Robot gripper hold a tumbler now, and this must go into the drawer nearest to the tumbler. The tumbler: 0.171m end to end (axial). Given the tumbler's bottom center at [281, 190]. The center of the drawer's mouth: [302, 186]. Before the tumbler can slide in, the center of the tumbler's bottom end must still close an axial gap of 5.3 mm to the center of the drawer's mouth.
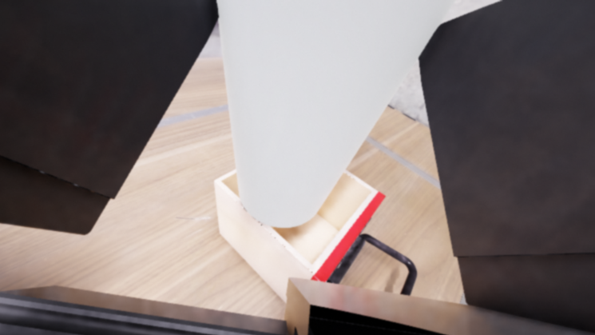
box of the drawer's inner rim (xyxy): [220, 139, 372, 265]
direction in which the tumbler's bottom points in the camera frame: [-0.20, 0.63, 0.75]
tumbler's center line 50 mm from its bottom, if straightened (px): [292, 144]
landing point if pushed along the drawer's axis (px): [280, 193]

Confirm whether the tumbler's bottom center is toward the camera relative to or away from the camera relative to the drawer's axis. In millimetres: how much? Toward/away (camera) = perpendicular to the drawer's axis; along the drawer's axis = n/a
toward, 15.7 mm

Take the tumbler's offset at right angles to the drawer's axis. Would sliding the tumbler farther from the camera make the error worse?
No

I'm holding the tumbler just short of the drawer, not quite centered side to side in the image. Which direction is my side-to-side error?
Leftward.

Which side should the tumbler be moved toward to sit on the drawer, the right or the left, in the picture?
right

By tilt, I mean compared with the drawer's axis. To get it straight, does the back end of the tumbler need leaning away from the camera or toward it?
Away from the camera
